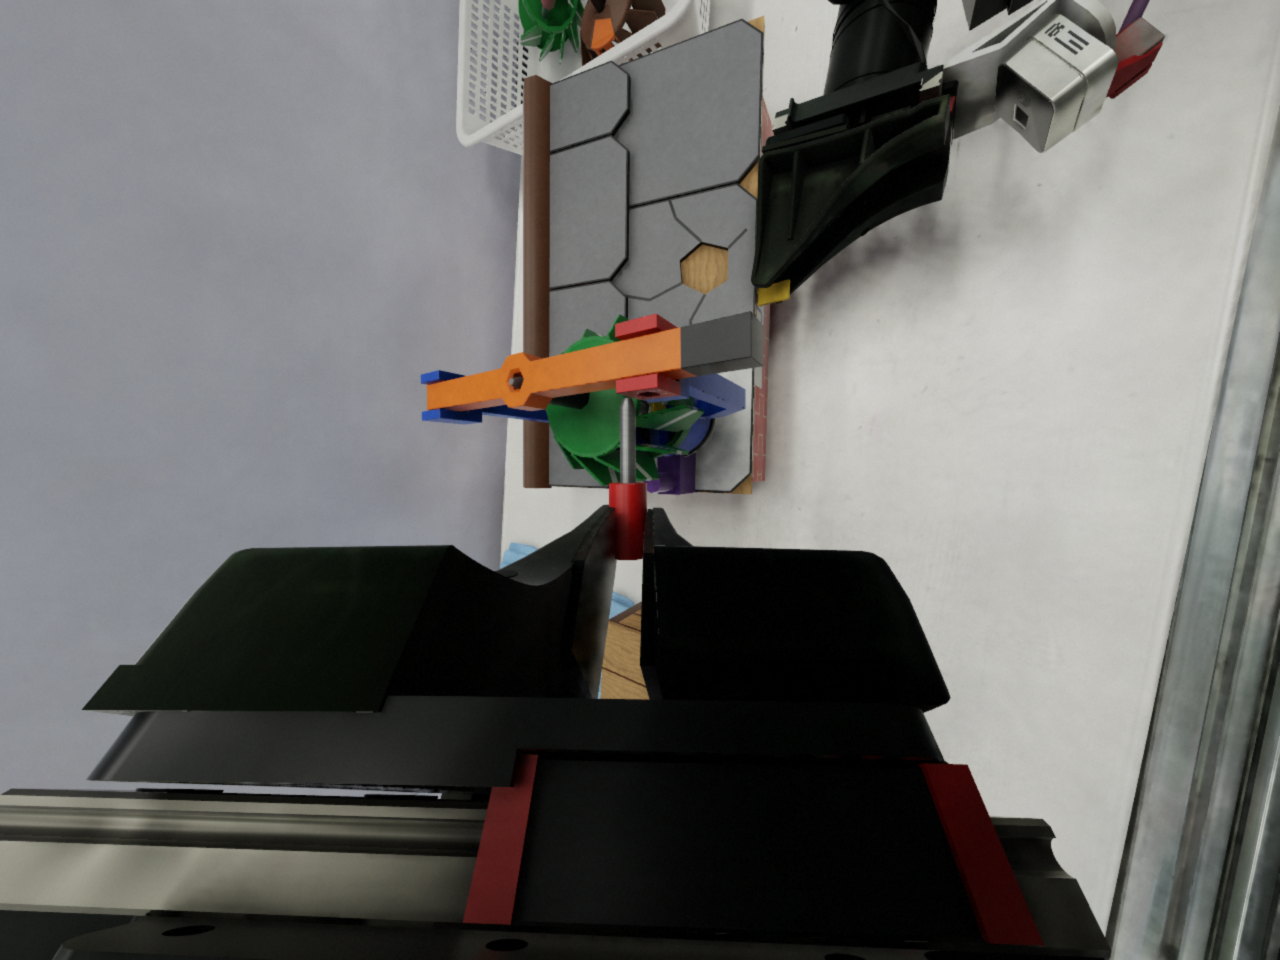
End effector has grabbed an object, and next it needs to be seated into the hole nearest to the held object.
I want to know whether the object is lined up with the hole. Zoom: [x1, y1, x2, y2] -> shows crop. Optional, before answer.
[570, 380, 670, 480]
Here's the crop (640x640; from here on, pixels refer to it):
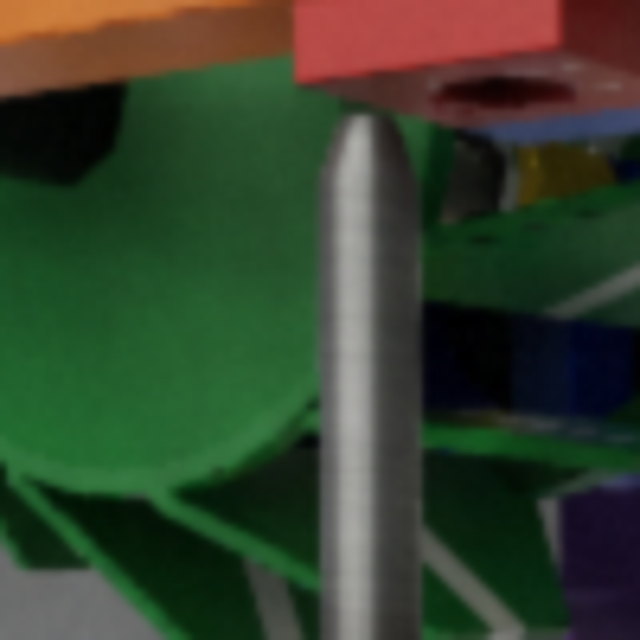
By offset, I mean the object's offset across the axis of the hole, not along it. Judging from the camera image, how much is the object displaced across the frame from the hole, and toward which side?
8.0 mm toward the left
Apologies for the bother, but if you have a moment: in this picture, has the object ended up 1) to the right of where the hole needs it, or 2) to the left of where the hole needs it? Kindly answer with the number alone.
2
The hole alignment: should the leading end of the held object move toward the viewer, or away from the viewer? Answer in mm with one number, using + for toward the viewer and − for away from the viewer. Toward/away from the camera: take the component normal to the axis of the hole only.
-1.1
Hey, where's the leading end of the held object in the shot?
(368, 115)
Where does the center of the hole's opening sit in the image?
(503, 91)
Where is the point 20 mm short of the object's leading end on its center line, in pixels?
(370, 456)
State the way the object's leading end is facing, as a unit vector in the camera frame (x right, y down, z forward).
[-0.01, -1.00, -0.04]
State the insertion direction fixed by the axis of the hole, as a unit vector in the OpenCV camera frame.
[-0.01, -1.00, -0.04]
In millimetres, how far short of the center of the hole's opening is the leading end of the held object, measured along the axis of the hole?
1.5 mm
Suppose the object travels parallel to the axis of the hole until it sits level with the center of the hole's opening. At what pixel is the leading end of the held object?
(367, 90)
